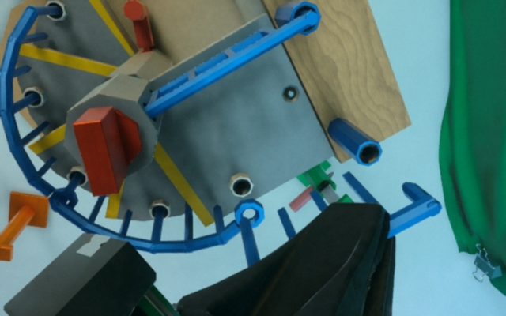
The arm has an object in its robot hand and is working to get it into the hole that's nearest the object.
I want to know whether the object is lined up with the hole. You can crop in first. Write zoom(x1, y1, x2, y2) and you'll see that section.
zoom(170, 170, 270, 270)
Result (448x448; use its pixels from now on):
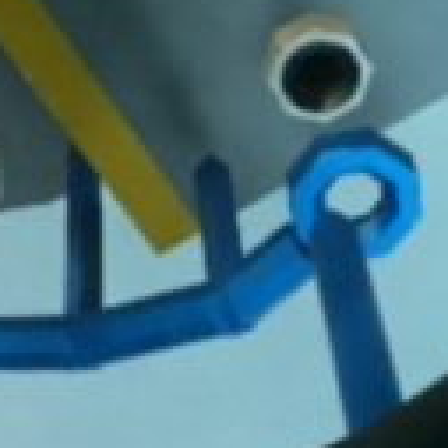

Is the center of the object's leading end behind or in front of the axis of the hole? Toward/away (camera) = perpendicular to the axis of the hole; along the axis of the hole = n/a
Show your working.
Leading end at (329, 218), hole at (356, 205)
Gap along the axis ≈ 7.1 mm
Pushed straight in, it lands at (322, 187)
Its miss has a component of 26.0 px toward the viewer
Scale that way ≈ 7.02 px/mm
Offset = 26.0 / 7.02 = 3.7 mm
Answer: In front

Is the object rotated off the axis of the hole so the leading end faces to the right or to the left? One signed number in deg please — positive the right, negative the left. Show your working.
Leading end at (329, 218)
30 mm back along its center line: (366, 377)
If it were straight, that would be at (370, 377)
The difference has a component of 3.7 px to the left
At about 9.99 px/mm, that's 3.7 / 9.99 = 0.4 mm
Its back end leans asin(0.4 / 30) = 1° that way, so its leading end points to the right
Answer: +1

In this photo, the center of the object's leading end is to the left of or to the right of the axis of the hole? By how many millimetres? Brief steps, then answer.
Leading end at (329, 218), hole at (356, 205)
Gap along the axis ≈ 7.1 mm
Pushed straight in, it lands at (322, 187)
Its miss has a component of 28.8 px to the left
Scale that way ≈ 8.22 px/mm
Offset = 28.8 / 8.22 = 3.5 mm
Answer: 3.5 mm left

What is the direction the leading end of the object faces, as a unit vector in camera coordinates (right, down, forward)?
[-0.15, -0.38, 0.91]
